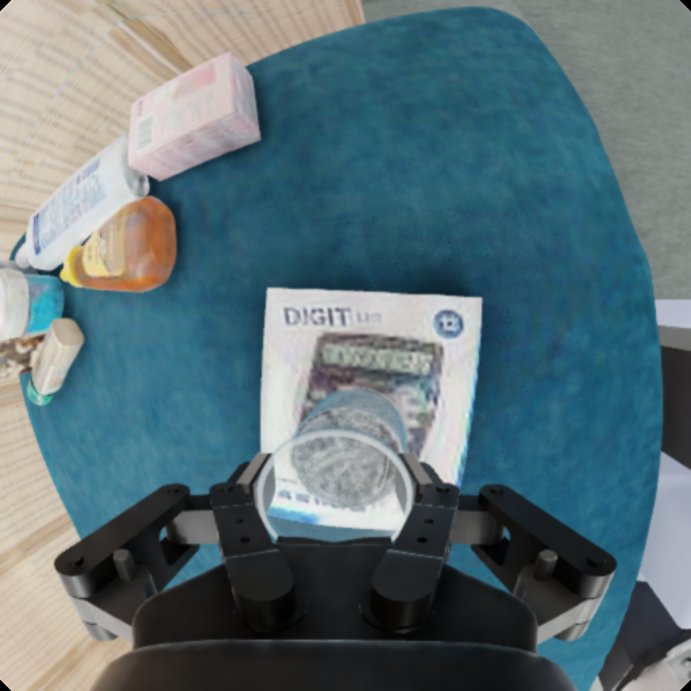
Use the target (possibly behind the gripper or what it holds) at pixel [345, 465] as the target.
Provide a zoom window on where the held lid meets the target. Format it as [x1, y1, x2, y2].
[220, 370, 450, 600]
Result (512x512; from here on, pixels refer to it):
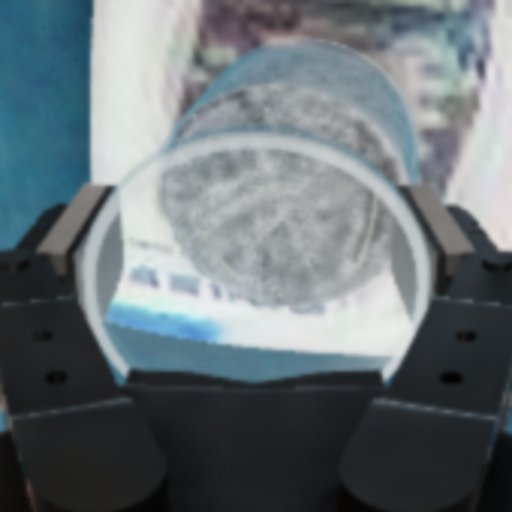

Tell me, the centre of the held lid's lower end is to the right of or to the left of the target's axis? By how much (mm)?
0 mm

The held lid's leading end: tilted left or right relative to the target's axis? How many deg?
left, 9 deg

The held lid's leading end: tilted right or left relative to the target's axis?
left

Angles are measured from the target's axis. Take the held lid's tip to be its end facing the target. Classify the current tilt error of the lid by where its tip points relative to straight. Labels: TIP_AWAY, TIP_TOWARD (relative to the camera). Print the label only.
TIP_AWAY

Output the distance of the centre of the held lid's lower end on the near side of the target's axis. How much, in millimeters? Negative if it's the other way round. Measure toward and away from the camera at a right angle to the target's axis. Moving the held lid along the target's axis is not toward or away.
1
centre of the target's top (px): (280, 211)
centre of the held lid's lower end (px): (256, 280)
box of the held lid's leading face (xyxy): [90, 123, 422, 408]
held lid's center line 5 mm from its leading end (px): (256, 292)
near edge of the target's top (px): (325, 91)
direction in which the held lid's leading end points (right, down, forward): [-0.02, -0.02, 1.00]
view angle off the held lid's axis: 27 deg
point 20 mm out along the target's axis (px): (262, 257)
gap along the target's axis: 29 mm
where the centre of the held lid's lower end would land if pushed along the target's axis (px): (283, 209)
